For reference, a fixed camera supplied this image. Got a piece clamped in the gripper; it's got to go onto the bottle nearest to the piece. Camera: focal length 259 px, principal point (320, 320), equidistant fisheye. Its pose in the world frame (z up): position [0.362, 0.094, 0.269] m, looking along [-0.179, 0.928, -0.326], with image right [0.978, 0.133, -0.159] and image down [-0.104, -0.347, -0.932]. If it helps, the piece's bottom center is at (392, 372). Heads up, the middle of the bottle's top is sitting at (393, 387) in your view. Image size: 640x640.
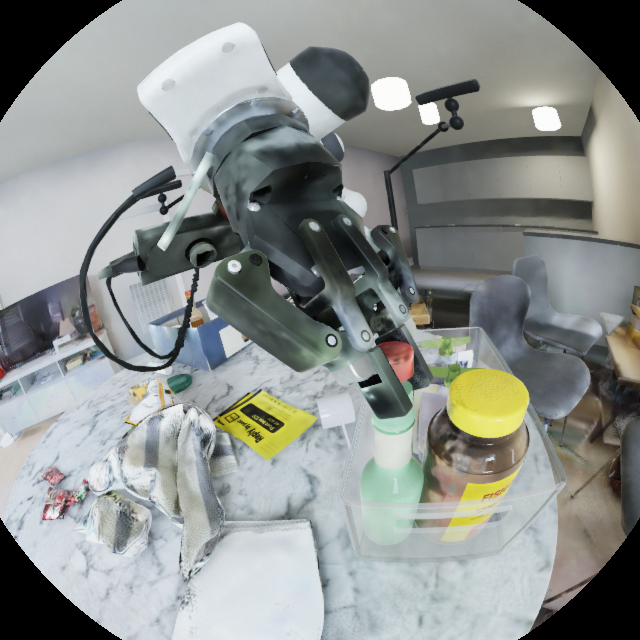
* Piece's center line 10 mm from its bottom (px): (391, 355)
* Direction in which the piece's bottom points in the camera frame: [0.19, 0.94, 0.29]
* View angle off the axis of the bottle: 54 deg
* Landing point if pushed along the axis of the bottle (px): (393, 387)
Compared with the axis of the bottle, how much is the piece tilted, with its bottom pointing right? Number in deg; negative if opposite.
2
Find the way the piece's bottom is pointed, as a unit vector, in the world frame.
[0.03, -0.03, -1.00]
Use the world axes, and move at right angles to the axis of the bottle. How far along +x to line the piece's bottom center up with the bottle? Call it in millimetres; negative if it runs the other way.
0.0
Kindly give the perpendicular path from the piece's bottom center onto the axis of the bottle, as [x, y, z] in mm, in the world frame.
[0.0, -0.2, 0.0]
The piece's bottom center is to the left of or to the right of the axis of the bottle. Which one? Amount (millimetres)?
0.0 mm
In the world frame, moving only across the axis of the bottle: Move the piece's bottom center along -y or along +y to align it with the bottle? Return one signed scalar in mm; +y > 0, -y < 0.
-0.2
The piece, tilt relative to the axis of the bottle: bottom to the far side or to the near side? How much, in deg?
1 deg to the near side
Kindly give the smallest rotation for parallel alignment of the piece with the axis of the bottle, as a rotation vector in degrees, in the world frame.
[2, 2, 0]
